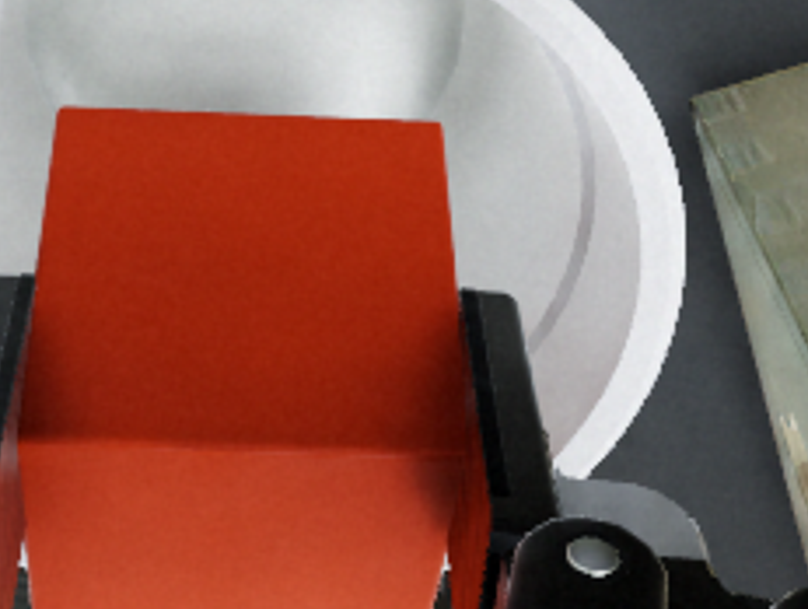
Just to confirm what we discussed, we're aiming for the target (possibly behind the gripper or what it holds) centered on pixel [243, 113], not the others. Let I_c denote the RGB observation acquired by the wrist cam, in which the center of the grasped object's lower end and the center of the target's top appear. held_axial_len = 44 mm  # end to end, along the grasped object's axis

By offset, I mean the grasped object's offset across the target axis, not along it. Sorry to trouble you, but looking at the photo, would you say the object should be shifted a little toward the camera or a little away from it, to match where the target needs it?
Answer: toward

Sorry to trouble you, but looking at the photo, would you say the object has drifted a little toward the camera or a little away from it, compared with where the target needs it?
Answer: away

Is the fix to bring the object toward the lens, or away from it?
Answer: Toward the lens, 2 mm.

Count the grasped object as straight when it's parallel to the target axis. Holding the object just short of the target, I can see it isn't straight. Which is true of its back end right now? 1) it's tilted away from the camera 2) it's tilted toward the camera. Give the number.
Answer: 1
